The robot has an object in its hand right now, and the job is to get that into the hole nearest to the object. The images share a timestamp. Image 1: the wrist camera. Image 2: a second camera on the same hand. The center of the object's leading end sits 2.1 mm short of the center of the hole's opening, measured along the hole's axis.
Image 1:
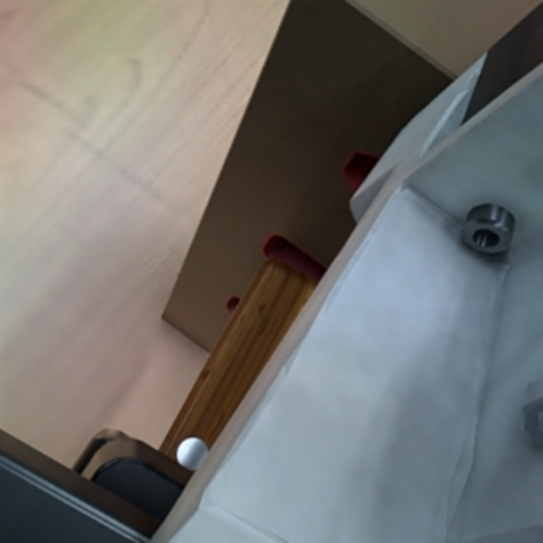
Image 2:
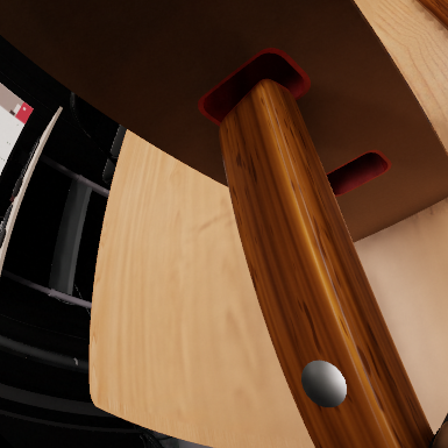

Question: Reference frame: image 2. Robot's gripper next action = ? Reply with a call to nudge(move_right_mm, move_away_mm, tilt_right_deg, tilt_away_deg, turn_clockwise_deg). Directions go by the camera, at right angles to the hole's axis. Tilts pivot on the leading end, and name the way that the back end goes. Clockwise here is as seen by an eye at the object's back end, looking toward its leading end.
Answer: nudge(0.4, 0.1, -9, -1, 7)
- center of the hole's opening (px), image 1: (300, 266)
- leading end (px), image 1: (296, 271)
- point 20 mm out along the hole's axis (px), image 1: (262, 320)
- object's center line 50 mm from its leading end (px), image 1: (204, 435)
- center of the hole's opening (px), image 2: (253, 95)
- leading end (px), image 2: (251, 102)
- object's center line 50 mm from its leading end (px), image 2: (329, 341)
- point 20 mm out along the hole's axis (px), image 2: (257, 167)
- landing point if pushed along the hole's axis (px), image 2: (251, 95)
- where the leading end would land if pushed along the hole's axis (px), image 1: (300, 265)

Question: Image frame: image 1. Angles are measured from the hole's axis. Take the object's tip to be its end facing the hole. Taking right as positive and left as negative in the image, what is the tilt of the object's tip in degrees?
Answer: -5.6°

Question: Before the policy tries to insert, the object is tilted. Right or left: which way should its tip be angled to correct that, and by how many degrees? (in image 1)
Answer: Right, 5.6 degrees

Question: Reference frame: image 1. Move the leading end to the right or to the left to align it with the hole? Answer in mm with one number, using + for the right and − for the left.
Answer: 0
